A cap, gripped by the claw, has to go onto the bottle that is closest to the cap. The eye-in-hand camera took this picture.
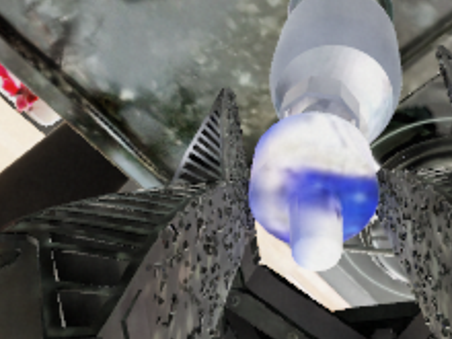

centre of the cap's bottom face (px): (312, 162)
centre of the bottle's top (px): (318, 129)
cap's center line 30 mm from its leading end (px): (316, 250)
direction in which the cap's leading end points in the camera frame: [-0.03, -0.43, 0.90]
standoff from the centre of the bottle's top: 17.4 mm
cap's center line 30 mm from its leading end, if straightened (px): (301, 245)
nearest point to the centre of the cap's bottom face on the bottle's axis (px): (314, 162)

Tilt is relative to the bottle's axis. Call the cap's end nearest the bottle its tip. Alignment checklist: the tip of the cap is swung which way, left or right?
left
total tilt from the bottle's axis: 6 degrees
